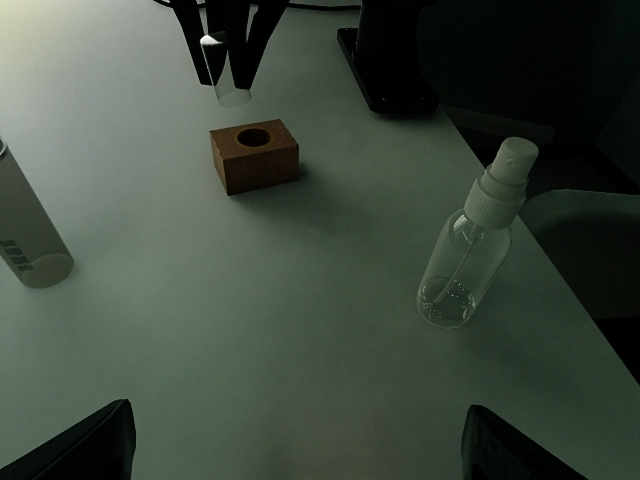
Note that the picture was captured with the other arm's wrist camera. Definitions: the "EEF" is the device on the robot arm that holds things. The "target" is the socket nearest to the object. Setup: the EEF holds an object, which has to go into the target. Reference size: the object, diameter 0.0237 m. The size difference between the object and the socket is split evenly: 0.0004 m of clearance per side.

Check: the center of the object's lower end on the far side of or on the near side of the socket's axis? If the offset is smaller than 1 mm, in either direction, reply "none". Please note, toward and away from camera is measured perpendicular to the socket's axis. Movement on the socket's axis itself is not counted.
far side

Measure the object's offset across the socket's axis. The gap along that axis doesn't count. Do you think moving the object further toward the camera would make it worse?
No

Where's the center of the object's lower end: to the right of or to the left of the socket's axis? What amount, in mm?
left, 11 mm

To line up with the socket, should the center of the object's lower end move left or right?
right

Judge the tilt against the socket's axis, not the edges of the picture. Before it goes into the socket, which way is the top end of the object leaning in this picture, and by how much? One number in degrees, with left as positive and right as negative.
9°

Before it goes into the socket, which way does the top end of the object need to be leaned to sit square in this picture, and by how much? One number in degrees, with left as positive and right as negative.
-9°

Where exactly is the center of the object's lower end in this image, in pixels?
[234, 99]

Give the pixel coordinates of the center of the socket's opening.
[254, 137]

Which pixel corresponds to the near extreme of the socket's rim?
[255, 146]

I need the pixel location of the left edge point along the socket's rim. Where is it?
[237, 138]

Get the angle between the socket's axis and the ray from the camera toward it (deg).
58 degrees

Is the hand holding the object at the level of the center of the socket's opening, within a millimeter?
no

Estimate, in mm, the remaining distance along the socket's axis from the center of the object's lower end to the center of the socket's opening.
27 mm

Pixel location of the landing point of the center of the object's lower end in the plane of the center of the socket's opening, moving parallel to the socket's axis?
[238, 133]

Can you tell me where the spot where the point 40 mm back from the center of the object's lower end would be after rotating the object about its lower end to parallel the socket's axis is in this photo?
[228, 38]

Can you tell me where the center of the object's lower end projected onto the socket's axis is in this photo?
[251, 103]
